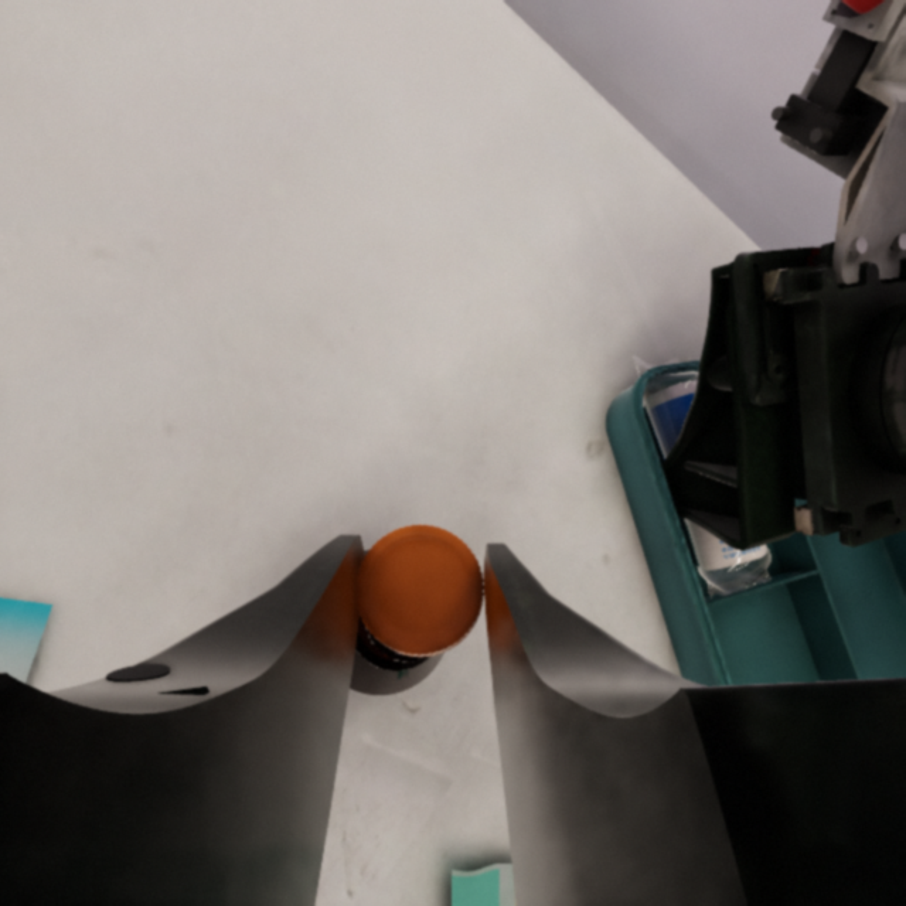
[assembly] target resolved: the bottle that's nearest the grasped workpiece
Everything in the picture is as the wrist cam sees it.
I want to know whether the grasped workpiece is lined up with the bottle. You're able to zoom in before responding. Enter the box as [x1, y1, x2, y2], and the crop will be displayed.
[310, 510, 510, 710]
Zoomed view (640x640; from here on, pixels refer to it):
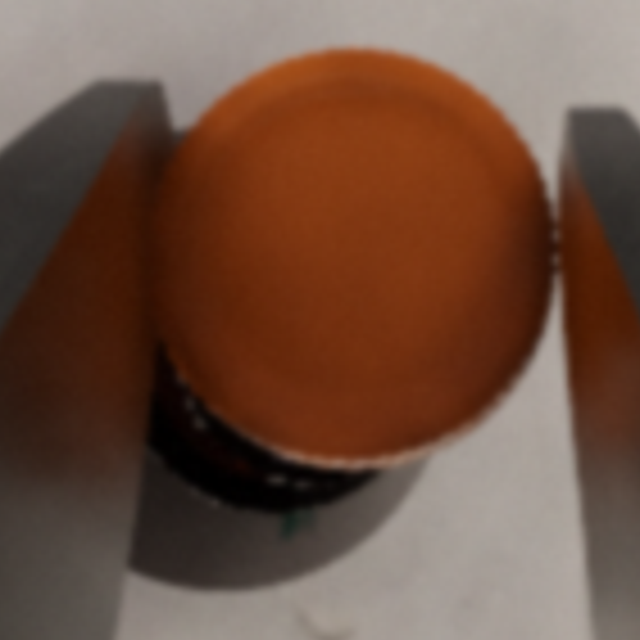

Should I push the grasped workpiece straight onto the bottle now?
No. Swing the grasped workpiece's rear end 17° right, pivoting on its leading end. Shift the grasped workpiece 1.6 mm right and 4.2 mm down in the image. Then push it straight on.

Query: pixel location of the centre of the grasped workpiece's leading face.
(359, 268)

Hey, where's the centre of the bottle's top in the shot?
(321, 335)

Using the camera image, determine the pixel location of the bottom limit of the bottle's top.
(318, 486)

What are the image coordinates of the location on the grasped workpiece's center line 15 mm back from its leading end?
(351, 249)

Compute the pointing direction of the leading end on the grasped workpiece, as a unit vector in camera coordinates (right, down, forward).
[-0.01, 0.30, 0.96]

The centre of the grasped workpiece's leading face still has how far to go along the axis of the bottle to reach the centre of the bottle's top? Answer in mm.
Hard to tell when looking along the axis: roughly 6 to 25 mm. A look from the side would help.

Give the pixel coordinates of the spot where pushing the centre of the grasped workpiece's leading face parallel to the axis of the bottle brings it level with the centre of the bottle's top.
(302, 284)
